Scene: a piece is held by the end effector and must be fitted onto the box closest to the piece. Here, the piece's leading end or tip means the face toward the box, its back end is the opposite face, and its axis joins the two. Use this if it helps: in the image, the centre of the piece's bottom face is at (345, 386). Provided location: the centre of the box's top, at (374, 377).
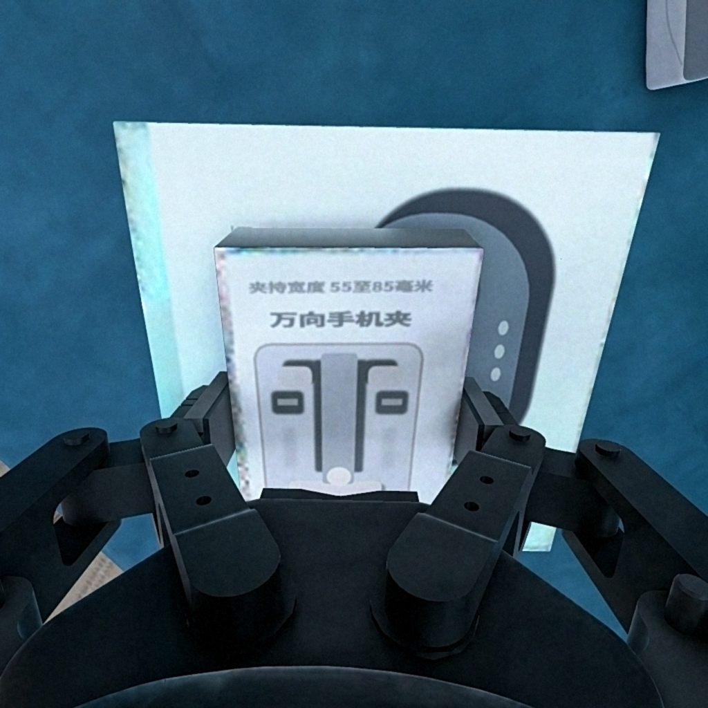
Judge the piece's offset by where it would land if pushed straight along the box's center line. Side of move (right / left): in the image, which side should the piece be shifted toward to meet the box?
Right

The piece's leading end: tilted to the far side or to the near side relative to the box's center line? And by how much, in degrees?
5° to the near side

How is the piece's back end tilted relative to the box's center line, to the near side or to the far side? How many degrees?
5° to the far side

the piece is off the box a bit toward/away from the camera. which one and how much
away, 1.0 mm
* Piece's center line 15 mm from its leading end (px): (344, 410)
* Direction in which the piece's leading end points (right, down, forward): [0.01, -0.46, 0.89]
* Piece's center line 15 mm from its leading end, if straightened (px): (344, 407)
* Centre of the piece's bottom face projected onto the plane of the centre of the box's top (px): (345, 379)
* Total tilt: 5°
